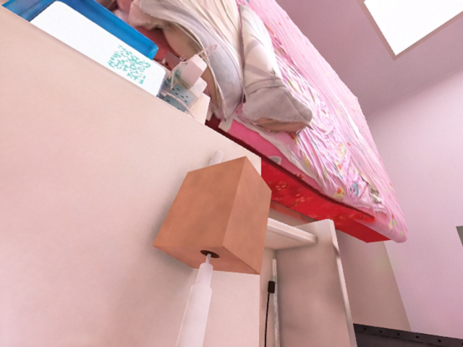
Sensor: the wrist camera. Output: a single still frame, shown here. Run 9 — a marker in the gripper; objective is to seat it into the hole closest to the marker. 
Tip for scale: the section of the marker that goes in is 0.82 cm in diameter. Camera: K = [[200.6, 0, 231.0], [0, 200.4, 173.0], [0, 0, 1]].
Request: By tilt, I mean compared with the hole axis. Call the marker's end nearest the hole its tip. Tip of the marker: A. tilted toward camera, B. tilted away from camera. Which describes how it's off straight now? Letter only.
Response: B
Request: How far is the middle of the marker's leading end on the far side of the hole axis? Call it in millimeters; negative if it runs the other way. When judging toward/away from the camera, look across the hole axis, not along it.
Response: -4.9
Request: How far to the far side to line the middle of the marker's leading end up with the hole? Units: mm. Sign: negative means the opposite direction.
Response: 4.9
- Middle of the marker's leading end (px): (209, 253)
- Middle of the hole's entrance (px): (210, 254)
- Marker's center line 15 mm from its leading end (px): (202, 287)
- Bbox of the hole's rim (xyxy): [200, 250, 219, 258]
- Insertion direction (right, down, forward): [0.23, -0.76, 0.61]
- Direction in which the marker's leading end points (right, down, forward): [0.10, -0.53, 0.84]
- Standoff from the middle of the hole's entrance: 1.3 mm
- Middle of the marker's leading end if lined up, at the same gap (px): (209, 256)
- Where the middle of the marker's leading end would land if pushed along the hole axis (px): (210, 251)
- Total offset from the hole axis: 4.9 mm
